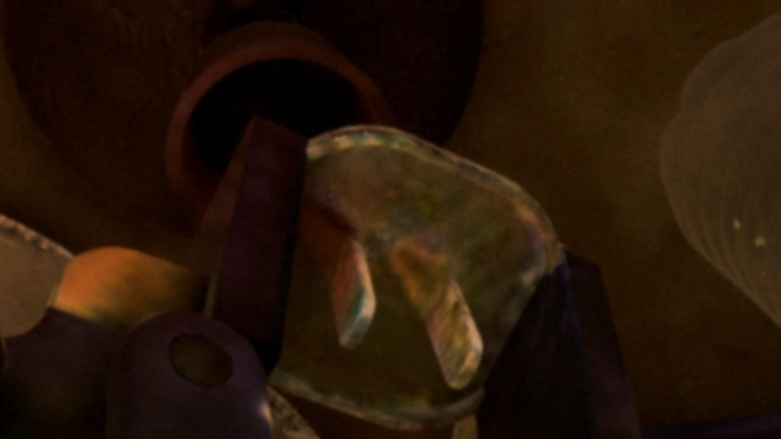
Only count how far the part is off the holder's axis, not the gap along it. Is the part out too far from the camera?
Yes
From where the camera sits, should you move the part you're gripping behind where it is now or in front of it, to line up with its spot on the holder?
In front
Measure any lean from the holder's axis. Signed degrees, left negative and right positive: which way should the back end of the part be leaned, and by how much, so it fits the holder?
+2°
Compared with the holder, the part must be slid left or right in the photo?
Left
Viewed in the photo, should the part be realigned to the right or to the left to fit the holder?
Left
